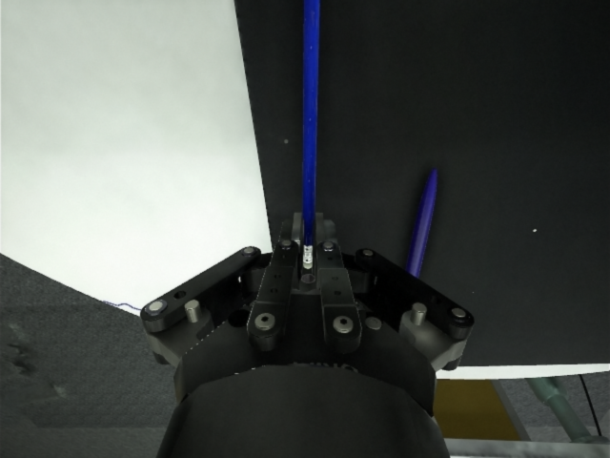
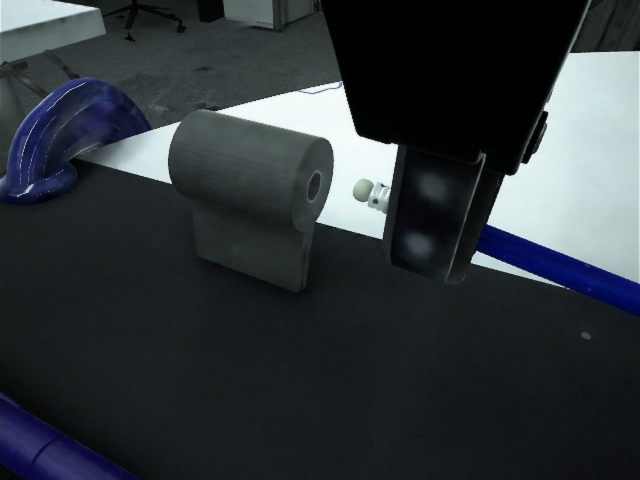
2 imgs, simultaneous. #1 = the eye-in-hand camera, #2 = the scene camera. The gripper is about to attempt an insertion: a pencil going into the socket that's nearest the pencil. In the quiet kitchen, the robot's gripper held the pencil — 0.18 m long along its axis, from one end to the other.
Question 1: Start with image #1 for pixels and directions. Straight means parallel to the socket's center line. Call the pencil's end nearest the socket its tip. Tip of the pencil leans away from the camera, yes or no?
No

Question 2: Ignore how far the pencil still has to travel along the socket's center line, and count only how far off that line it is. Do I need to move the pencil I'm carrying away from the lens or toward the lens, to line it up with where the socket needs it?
I need to move it away from the lens.

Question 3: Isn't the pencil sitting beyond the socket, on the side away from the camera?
No

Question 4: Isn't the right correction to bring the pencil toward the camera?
No
